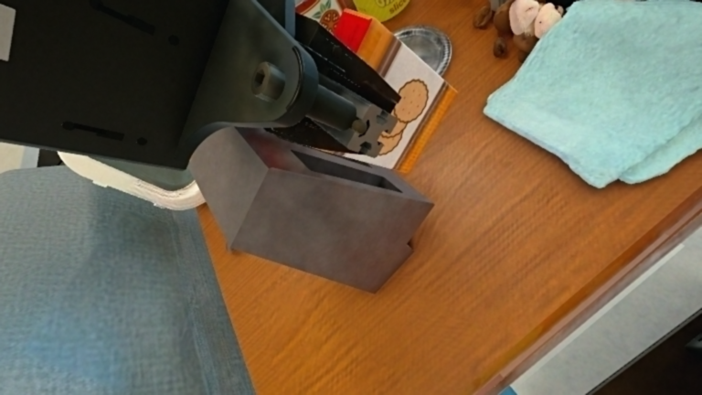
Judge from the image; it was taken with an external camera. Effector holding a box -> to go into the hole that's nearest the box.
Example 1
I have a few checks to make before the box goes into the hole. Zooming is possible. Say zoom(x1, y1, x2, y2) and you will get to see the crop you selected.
zoom(210, 0, 450, 240)
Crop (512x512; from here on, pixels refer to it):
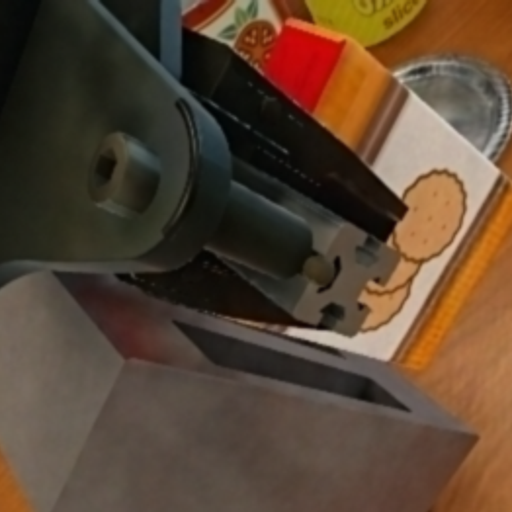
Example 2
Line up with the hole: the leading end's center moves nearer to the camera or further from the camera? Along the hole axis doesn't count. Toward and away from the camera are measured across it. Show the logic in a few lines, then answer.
Leading end at (316, 331), hole at (310, 373)
Gap along the axis ≈ 10.0 mm
Pushed straight in, it lands at (294, 369)
Its miss has a component of 4.7 px nearer to the camera
Scale that way ≈ 1.01 px/mm
Offset = 4.7 / 1.01 = 4.7 mm
=> further
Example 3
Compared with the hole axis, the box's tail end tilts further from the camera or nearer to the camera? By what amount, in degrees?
1° nearer
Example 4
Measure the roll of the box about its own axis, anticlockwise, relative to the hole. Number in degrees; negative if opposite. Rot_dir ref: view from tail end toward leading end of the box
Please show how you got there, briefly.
Across its leading end, its midline runs from (294, 314) to (340, 350)
Matched to the hole, that would run from (294, 314) to (340, 350)
So it's rolled about 0°
=> 0
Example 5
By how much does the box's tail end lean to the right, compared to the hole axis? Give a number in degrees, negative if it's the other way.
-2
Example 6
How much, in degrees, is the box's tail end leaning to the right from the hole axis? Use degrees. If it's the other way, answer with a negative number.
-2
